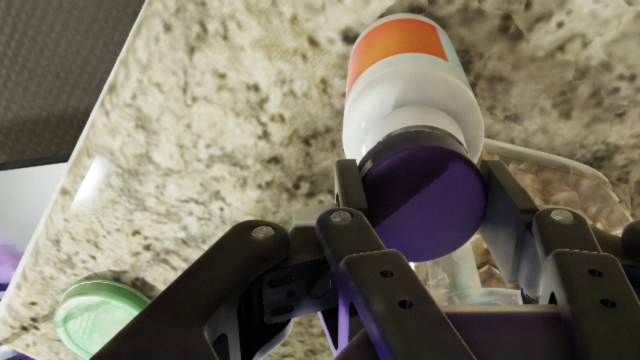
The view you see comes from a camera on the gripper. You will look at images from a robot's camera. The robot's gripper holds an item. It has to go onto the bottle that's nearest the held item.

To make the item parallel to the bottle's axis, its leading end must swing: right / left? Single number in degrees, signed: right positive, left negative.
+8
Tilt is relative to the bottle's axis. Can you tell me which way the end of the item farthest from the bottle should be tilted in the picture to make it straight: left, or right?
Left
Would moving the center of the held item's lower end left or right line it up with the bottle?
right
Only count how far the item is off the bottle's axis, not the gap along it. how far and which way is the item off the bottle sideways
2.1 mm left
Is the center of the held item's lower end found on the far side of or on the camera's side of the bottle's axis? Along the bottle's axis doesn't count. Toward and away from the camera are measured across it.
far side
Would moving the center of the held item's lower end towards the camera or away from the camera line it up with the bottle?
towards
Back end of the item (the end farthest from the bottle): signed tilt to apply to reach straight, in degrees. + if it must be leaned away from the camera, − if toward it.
3°
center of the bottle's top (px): (417, 172)
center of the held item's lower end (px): (412, 186)
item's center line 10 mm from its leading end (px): (419, 202)
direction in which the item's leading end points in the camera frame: [-0.05, -0.46, 0.89]
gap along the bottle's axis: 4.0 mm
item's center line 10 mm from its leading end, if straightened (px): (414, 204)
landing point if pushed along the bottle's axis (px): (411, 180)
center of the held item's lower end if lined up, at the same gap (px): (418, 178)
